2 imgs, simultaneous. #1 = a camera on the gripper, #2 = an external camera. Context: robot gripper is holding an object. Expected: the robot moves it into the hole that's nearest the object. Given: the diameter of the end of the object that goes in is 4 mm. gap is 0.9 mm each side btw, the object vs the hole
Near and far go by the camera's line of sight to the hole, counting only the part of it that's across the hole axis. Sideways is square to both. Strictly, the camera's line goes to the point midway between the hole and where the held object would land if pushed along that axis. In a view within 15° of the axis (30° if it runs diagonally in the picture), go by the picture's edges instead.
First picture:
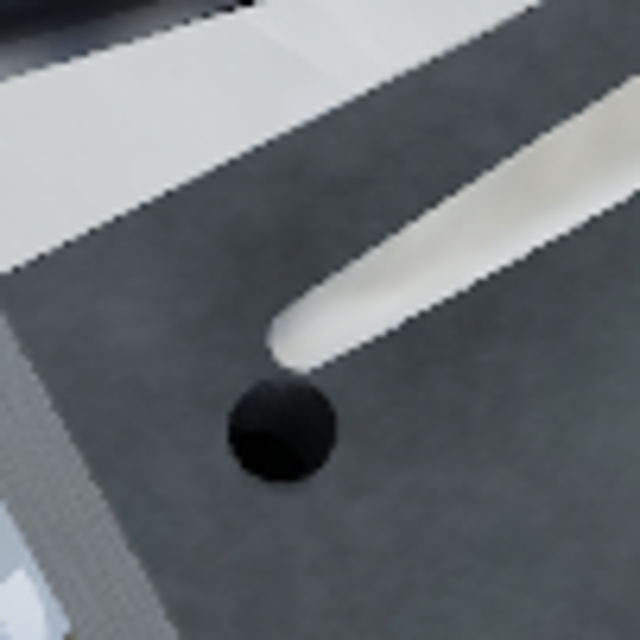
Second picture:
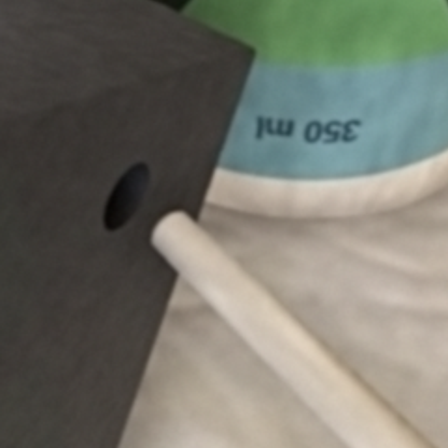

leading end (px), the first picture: (295, 341)
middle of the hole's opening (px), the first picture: (283, 430)
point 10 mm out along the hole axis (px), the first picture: (310, 384)
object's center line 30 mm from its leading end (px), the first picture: (529, 199)
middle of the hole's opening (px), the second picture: (126, 197)
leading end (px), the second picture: (163, 223)
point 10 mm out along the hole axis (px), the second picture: (236, 258)
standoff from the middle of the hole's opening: 2.0 mm
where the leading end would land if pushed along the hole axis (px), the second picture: (143, 212)
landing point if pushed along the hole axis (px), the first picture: (290, 350)
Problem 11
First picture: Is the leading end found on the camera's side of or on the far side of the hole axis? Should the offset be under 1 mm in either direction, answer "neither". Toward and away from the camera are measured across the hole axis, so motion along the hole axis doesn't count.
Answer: far side
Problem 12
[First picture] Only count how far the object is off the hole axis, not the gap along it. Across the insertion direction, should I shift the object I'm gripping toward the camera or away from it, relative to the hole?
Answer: I should shift it toward the camera.
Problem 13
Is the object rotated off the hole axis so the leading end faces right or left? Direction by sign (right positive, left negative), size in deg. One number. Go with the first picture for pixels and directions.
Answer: -13
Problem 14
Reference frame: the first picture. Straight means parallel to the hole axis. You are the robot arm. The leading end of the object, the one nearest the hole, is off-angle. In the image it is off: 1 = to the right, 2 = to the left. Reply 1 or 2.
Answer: 2
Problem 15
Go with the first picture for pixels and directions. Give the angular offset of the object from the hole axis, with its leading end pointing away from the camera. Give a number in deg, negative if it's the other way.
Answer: -6
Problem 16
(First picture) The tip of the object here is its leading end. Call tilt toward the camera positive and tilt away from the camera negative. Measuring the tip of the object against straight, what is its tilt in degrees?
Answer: +6°
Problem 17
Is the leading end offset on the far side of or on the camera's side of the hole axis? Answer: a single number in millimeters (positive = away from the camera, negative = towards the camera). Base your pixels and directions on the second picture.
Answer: 4.4
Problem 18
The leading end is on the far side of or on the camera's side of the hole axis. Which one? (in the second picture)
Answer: far side
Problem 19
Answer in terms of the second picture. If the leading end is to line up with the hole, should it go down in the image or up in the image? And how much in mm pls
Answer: up, 0.4 mm
